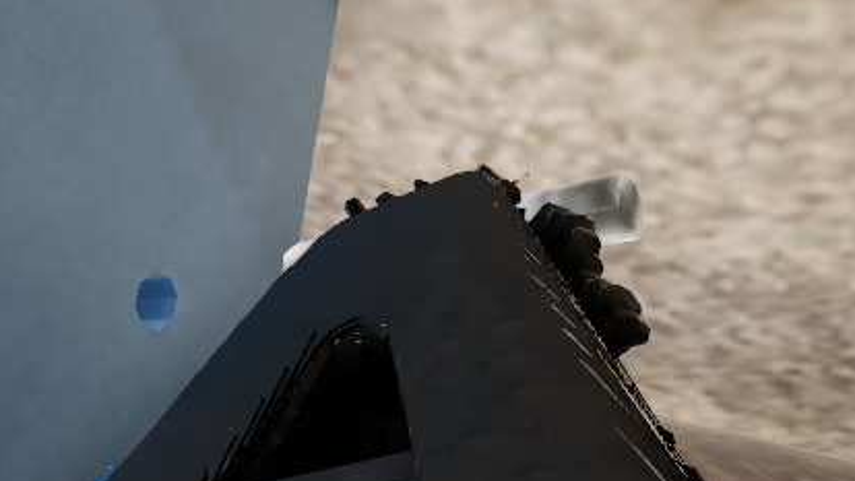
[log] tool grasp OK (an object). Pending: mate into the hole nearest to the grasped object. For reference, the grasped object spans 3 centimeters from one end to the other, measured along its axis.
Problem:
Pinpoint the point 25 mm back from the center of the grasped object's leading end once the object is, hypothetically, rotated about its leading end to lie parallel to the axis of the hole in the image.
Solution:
[584, 255]

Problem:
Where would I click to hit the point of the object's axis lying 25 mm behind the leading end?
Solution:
[568, 217]

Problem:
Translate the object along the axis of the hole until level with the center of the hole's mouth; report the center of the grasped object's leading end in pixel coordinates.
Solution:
[151, 278]

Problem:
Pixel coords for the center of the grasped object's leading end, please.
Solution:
[297, 271]

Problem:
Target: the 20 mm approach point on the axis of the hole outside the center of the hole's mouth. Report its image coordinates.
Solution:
[334, 294]

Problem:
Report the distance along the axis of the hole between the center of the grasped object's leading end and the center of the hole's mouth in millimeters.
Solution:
17 mm

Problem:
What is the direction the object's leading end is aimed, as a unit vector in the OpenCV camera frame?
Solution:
[-0.84, 0.23, 0.49]

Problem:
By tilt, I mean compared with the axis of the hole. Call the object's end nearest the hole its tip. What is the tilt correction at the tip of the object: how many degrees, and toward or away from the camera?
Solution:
6° toward the camera

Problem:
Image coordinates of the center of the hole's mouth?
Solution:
[156, 301]

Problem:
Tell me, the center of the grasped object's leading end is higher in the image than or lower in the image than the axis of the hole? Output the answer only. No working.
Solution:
Higher

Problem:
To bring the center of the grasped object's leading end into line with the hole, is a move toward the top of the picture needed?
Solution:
No

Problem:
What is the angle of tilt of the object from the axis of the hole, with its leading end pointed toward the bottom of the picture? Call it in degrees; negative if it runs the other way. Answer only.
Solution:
6

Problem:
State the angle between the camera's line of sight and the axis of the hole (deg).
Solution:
45°
